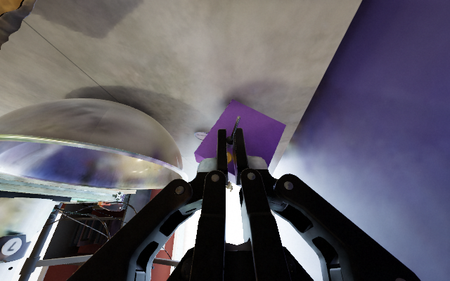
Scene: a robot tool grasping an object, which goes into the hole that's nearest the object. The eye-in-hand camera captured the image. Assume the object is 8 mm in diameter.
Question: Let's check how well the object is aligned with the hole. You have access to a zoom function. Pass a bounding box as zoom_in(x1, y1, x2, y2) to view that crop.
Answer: zoom_in(180, 110, 280, 210)
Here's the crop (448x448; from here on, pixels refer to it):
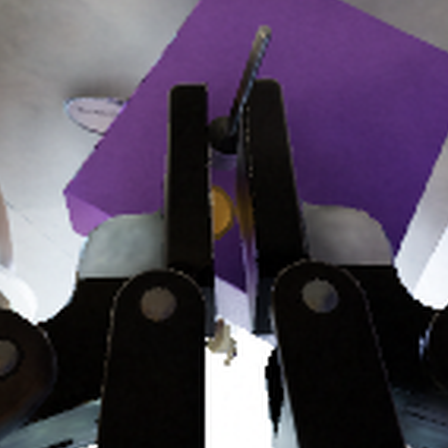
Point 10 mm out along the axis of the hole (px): [210, 193]
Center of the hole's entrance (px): [205, 211]
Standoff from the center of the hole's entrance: 17 mm
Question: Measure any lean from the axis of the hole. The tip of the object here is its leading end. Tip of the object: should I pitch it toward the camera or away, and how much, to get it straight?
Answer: Away, 2°
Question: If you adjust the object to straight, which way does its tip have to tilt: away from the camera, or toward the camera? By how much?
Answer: Away from the camera, 2 degrees
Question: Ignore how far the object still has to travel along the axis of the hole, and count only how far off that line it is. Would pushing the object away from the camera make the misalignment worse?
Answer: Yes
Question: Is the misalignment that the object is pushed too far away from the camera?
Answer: Yes
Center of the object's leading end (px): [221, 154]
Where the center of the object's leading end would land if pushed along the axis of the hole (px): [211, 189]
